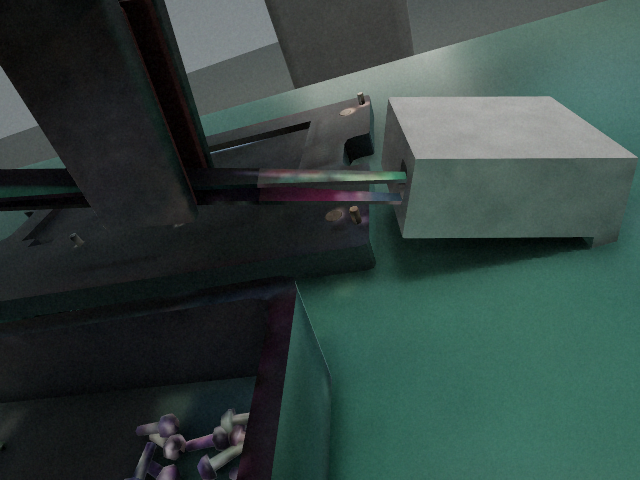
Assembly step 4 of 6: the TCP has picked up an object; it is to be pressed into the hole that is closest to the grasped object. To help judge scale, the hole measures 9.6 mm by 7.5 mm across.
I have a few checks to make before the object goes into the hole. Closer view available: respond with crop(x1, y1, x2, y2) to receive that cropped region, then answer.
crop(270, 110, 440, 280)
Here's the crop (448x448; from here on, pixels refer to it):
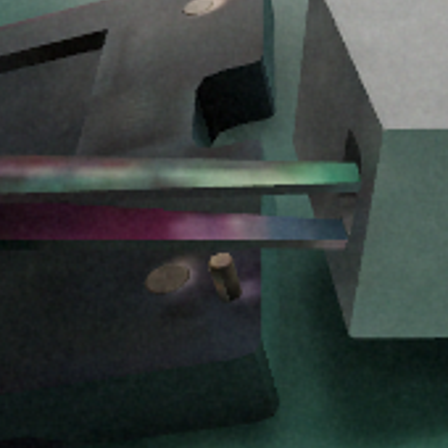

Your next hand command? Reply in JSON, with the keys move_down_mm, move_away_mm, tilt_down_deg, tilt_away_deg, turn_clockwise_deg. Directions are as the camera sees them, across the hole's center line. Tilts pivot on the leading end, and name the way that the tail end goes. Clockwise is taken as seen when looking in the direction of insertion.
{"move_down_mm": -2.5, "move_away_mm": 6.1, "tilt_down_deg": 1, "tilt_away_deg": 1, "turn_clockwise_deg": -6}

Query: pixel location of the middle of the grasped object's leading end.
(351, 206)

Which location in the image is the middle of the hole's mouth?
(349, 181)

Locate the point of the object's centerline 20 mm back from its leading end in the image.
(148, 205)

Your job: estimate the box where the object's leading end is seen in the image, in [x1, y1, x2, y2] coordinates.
[341, 162, 361, 249]

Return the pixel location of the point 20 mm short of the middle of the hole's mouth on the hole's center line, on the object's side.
(157, 182)

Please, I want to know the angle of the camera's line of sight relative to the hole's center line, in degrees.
77

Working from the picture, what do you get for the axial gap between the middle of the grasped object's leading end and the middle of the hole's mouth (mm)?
1.1

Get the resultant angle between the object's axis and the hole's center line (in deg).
1
